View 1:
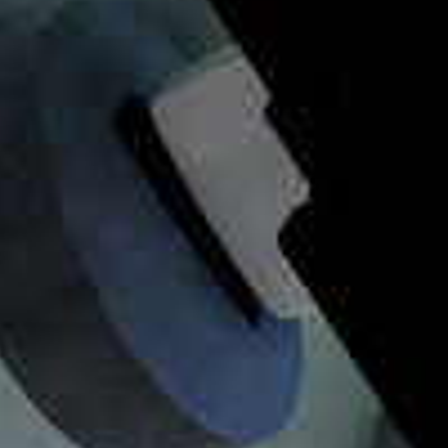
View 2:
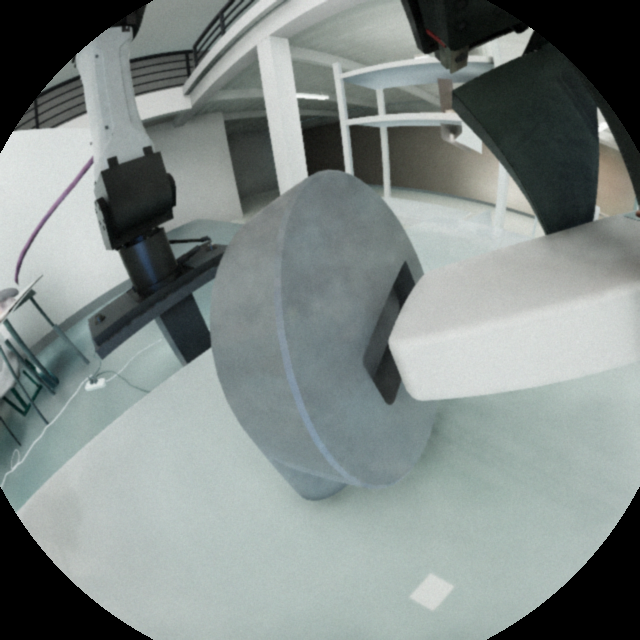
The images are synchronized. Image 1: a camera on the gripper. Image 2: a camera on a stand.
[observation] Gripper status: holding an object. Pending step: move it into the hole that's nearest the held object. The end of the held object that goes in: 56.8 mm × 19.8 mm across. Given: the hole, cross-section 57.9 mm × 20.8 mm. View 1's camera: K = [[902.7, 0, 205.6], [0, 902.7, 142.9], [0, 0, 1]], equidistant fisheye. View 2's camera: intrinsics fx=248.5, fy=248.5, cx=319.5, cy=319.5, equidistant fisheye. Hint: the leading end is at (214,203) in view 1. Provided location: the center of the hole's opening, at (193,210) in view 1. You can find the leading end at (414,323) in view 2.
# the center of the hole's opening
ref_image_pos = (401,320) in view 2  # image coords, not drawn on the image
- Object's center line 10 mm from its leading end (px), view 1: (254,185)
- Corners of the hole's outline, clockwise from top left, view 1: (130,82), (262,277), (256,334), (109,127)
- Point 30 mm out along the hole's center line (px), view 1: (318,154)
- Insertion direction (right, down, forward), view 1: [-0.85, 0.41, 0.34]
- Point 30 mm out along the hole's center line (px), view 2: (493,301)
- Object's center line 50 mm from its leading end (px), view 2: (567,286)
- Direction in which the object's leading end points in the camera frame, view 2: [-0.75, 0.20, 0.63]
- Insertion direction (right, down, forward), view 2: [-0.76, 0.18, 0.63]
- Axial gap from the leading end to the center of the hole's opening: 4.3 mm
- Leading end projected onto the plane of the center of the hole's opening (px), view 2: (402,325)
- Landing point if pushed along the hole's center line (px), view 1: (197,211)
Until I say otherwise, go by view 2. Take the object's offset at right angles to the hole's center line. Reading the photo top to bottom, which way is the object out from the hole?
Toward the bottom
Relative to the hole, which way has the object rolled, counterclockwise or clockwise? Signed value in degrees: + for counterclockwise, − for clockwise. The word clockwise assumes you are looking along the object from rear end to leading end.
-9
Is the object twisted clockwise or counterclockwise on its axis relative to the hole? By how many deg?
Clockwise, 9 deg
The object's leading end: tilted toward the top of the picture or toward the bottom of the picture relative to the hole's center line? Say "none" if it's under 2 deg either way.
none
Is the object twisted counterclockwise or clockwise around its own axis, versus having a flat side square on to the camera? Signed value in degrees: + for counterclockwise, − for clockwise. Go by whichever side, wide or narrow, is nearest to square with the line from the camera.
24
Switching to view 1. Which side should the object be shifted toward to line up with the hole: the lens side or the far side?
the lens side
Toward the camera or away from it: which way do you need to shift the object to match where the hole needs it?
Toward
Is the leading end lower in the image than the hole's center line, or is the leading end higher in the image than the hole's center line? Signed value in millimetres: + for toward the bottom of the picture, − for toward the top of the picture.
0.3
